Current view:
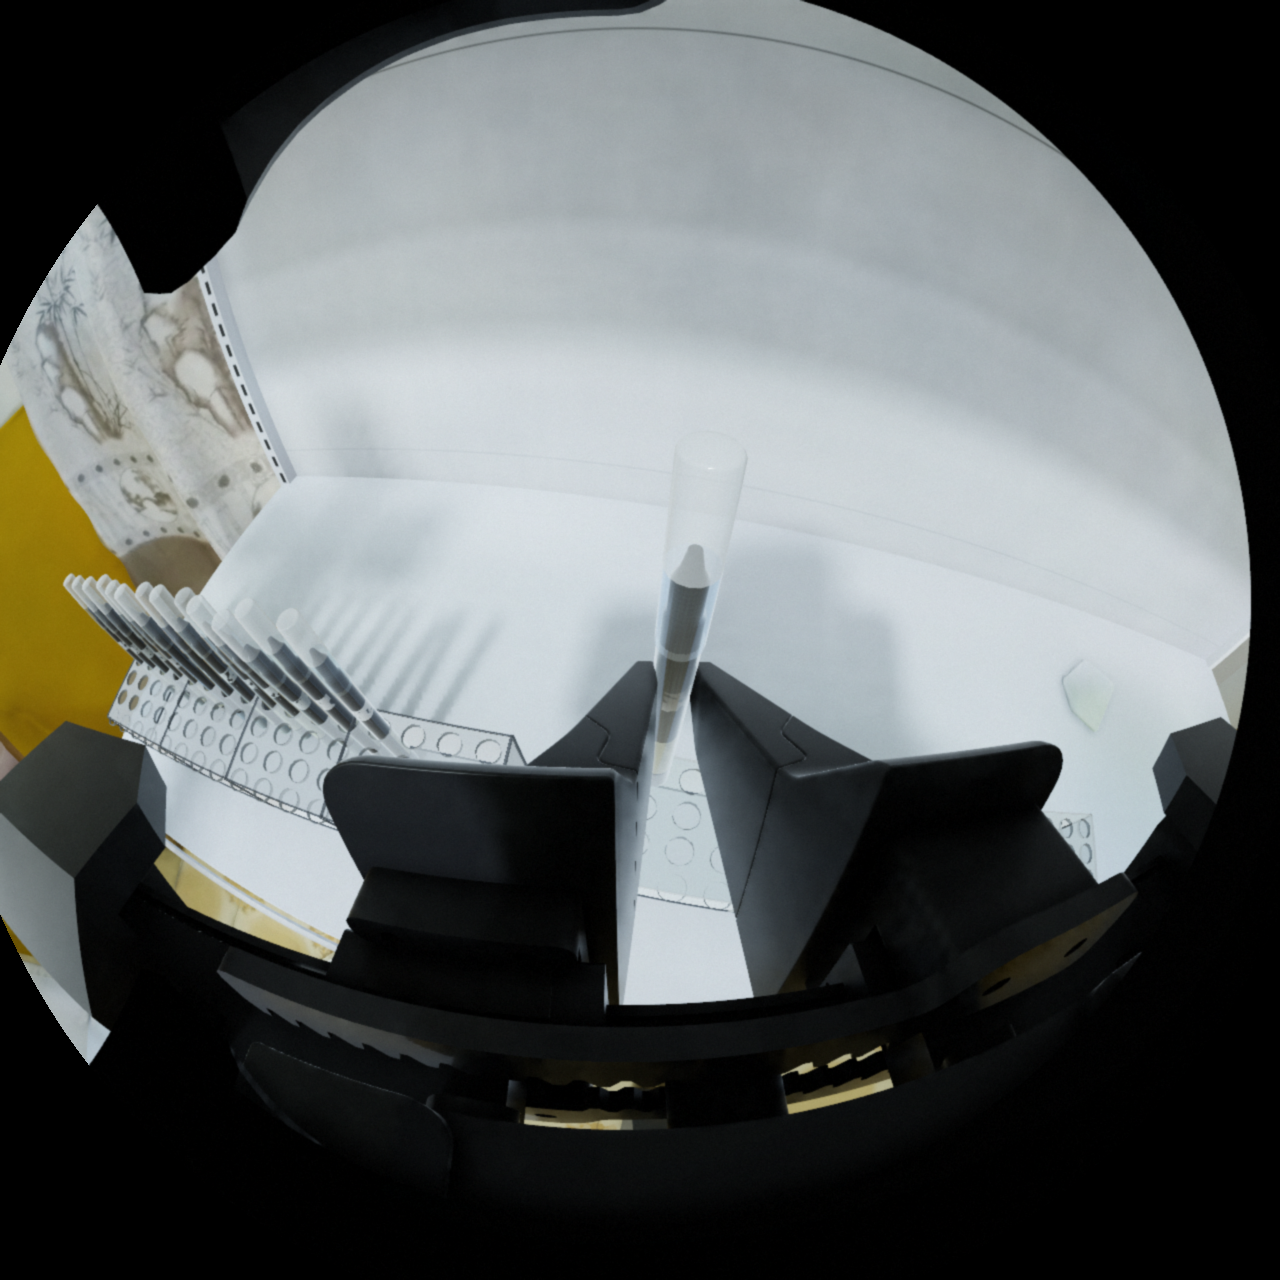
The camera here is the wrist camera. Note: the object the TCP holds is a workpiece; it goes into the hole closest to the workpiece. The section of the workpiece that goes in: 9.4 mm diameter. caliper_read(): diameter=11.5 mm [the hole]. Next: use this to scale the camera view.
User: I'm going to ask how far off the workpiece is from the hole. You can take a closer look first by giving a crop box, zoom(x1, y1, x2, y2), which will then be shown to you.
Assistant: zoom(580, 730, 710, 860)
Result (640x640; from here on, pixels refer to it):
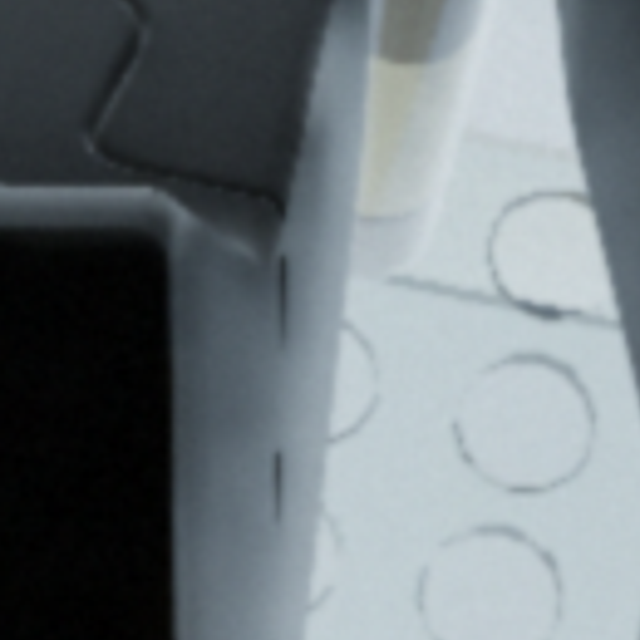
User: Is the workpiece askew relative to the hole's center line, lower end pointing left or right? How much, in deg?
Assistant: right, 1°
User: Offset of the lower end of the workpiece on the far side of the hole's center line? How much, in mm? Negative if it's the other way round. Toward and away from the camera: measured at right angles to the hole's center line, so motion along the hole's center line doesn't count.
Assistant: 4.8
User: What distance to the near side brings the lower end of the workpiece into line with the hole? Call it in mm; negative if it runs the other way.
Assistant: 4.8
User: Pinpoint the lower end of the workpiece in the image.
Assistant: [370, 219]
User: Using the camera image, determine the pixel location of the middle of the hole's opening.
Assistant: [308, 376]
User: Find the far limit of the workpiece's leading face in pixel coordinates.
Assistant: [382, 159]
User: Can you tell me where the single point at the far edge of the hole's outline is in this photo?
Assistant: [321, 311]
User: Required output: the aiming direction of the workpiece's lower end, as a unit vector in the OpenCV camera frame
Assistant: [-0.03, 0.56, 0.83]
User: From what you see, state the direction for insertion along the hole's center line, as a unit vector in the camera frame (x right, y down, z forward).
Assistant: [-0.04, 0.56, 0.83]
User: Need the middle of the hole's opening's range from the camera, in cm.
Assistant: 20.2 cm
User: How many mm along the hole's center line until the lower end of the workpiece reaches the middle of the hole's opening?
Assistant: Can't tell exactly when looking along the axis: roughly 25 to 47 mm. A look from the side would settle it.
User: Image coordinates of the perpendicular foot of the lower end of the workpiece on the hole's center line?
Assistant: [327, 274]
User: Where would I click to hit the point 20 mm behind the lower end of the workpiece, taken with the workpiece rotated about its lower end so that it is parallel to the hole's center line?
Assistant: [391, 124]
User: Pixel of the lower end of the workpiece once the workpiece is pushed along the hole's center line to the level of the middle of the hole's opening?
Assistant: [345, 328]
